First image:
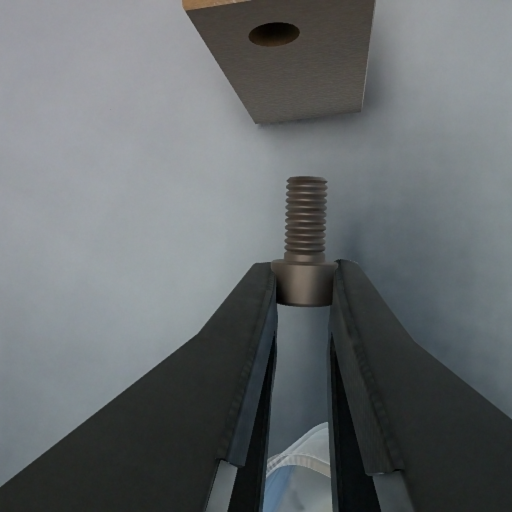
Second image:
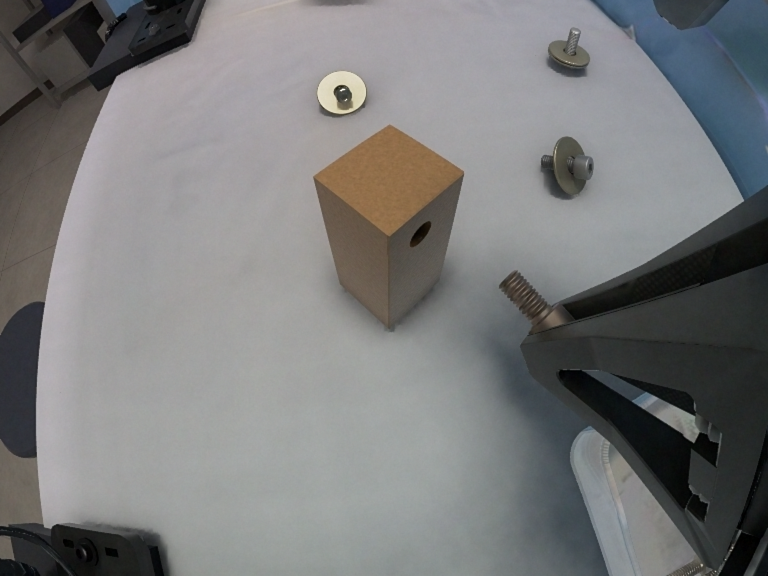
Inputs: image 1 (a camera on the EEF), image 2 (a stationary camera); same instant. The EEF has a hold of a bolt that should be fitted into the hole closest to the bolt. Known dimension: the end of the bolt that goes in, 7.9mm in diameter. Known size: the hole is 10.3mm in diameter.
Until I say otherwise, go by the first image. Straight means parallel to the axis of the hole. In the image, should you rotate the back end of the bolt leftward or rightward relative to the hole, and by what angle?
Rightward, 5°
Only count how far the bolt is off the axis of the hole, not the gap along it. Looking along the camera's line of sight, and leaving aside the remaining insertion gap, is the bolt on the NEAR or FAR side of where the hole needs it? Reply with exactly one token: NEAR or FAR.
NEAR
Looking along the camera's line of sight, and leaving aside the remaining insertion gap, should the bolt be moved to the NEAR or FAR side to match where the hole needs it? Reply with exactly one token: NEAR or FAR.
FAR
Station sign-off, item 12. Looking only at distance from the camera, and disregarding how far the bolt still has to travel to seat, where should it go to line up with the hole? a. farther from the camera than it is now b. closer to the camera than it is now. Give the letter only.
a
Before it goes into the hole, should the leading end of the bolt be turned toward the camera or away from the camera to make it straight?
away
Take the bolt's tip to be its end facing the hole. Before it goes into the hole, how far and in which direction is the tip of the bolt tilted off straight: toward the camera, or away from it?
5° toward the camera
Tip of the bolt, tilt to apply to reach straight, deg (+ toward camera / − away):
-5°
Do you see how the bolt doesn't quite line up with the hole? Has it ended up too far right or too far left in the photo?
It's ended up too far right.
